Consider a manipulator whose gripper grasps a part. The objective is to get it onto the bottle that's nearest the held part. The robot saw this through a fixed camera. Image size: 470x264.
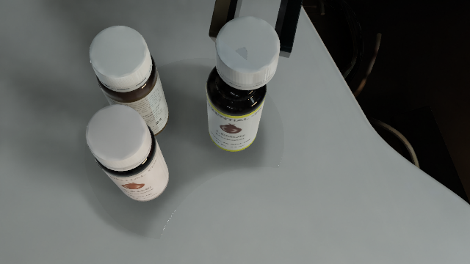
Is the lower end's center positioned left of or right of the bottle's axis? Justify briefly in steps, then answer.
Lower end at (246, 61), bottle at (237, 76)
Gap along the axis ≈ 14.6 mm
Pushed straight on, it lands at (244, 77)
Its miss has a component of 7.3 px right
Scale that way ≈ 2.68 px/mm
Offset = 7.3 / 2.68 = 2.7 mm
=> Right
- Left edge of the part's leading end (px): (215, 59)
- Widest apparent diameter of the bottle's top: 43 px
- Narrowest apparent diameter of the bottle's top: 40 px
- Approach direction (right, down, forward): [-0.03, 0.28, 0.96]
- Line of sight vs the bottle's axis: 22°
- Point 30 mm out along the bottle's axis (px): (240, 41)
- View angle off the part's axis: 25°
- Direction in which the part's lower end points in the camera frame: [-0.02, 0.31, 0.95]
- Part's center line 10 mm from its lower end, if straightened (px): (247, 49)
